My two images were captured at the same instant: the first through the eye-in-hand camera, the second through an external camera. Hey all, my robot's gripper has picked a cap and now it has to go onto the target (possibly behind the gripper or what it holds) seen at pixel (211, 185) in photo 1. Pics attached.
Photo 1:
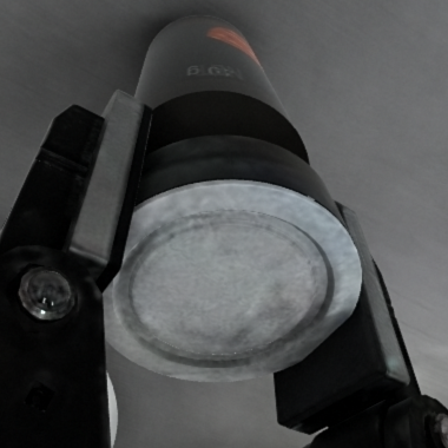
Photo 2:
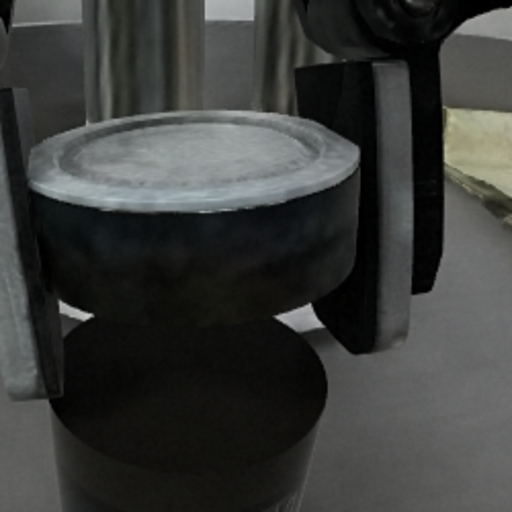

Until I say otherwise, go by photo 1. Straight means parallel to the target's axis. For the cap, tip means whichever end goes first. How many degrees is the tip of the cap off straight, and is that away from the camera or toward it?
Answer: 5°, toward the camera

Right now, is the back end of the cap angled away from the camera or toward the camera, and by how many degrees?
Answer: Away from the camera, 5 degrees
